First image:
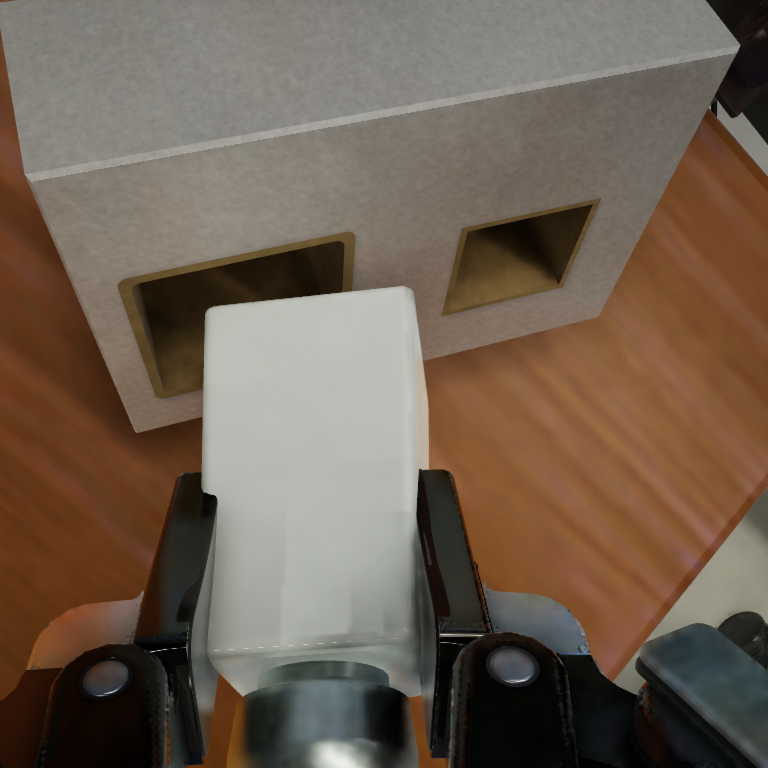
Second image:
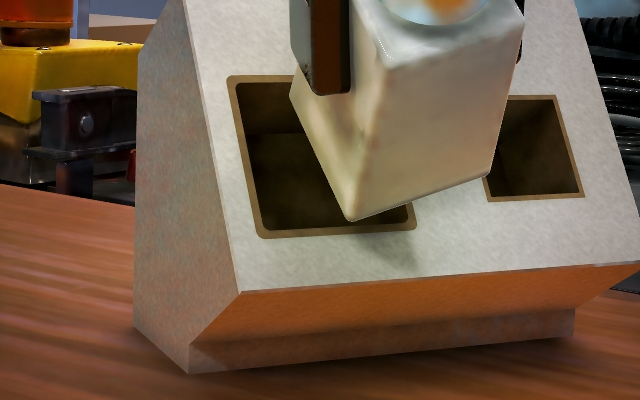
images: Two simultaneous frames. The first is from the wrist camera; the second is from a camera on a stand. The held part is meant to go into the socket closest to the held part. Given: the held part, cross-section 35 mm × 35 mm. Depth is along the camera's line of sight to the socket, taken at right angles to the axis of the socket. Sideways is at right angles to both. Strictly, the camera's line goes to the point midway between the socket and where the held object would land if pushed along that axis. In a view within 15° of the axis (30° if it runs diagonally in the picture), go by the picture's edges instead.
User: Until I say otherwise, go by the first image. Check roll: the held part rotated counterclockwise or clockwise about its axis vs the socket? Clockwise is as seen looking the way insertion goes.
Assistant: counterclockwise
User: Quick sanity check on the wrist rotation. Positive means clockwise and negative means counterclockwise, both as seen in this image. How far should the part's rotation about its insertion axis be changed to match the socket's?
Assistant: 10°
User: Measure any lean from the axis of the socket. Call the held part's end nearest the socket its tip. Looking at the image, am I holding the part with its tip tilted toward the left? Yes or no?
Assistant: No
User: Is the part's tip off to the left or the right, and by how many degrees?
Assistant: The right, 16°
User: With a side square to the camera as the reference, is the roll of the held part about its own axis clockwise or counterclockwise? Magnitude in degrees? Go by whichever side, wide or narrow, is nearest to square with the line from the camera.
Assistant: 10° counterclockwise
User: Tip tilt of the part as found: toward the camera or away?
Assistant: As found, the tip is tilted 8° away from the camera.
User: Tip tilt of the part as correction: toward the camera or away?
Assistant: As correction, the tip should be tilted 8° toward the camera.
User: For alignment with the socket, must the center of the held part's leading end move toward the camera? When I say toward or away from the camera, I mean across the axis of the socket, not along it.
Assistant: yes
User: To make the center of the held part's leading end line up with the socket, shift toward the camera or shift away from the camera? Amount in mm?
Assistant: 2.3 mm toward
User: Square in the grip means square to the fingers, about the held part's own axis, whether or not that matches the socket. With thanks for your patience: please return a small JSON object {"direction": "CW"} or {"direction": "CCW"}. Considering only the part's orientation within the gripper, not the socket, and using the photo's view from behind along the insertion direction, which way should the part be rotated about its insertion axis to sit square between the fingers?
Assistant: {"direction": "CW"}
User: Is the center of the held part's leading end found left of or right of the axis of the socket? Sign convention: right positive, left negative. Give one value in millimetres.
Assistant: 11.5
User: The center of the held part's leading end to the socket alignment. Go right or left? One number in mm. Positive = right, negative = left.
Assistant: -11.5
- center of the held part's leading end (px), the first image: (325, 356)
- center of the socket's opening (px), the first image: (248, 322)
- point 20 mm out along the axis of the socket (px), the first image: (275, 415)
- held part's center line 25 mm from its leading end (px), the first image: (324, 477)
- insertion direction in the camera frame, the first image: [-0.32, -0.84, 0.45]
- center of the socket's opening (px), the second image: (322, 153)
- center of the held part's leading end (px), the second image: (388, 135)
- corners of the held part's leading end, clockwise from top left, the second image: (286, 94), (425, 50), (491, 175), (347, 225)
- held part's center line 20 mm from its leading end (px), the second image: (400, 88)
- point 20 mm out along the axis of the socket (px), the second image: (357, 114)
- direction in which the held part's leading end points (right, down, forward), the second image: [-0.08, 0.45, 0.89]
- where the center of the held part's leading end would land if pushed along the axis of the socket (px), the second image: (369, 154)
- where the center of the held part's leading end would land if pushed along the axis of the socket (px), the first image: (309, 310)
